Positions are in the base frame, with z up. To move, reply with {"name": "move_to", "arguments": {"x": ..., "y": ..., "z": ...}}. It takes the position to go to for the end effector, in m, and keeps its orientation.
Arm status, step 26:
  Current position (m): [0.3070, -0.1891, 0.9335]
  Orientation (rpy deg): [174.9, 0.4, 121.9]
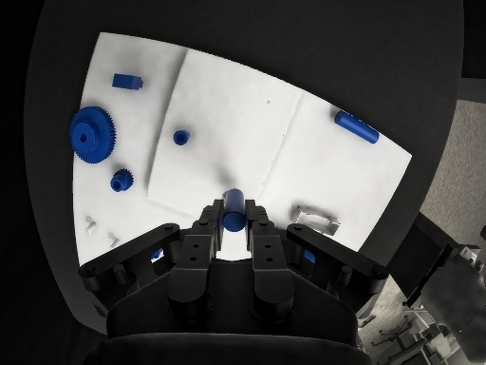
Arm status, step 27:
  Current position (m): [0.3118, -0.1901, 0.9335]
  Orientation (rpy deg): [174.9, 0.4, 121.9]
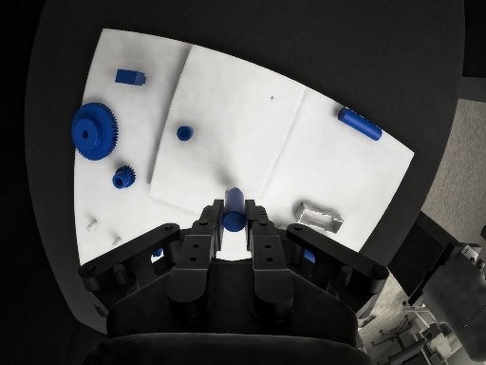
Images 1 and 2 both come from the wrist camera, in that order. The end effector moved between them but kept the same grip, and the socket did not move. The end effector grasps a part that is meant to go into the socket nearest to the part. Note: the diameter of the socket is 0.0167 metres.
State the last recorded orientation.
[174.9, 0.4, 121.9]
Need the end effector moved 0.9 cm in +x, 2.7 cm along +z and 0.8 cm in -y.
{"name": "move_to", "arguments": {"x": 0.3208, "y": -0.1981, "z": 0.9605}}
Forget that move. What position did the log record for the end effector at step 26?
[0.3070, -0.1891, 0.9335]
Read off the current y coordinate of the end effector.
-0.1901 m
